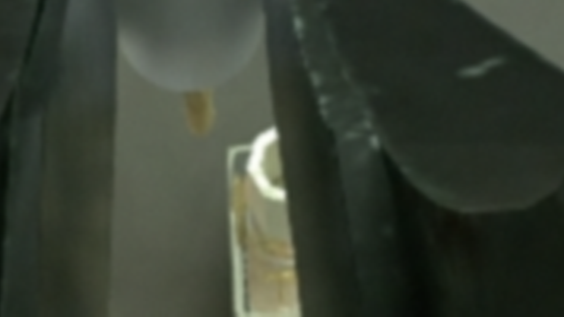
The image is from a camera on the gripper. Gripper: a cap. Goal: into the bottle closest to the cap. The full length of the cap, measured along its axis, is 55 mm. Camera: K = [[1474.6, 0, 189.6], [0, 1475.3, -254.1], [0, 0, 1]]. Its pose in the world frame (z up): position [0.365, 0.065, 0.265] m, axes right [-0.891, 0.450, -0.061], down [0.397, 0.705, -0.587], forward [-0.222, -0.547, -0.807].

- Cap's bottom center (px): [201, 126]
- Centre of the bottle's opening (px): [289, 163]
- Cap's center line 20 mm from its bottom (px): [193, 53]
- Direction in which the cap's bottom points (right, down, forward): [0.05, 0.60, 0.80]
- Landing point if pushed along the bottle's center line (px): [212, 206]

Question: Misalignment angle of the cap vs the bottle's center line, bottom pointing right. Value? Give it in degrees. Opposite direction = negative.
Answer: -1

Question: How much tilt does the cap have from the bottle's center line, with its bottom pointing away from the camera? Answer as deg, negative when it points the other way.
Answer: -1

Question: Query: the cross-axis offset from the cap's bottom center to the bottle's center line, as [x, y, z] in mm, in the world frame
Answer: [-12.0, -0.4, 0.0]

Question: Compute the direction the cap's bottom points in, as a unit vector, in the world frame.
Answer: [0.02, 0.01, -1.00]

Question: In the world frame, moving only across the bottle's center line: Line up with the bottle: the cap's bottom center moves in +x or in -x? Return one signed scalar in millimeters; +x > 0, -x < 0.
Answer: -12.0

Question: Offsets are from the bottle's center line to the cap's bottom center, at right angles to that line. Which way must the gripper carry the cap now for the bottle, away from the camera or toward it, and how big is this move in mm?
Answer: Away from the camera, 5.2 mm.

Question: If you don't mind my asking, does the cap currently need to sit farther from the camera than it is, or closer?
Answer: farther
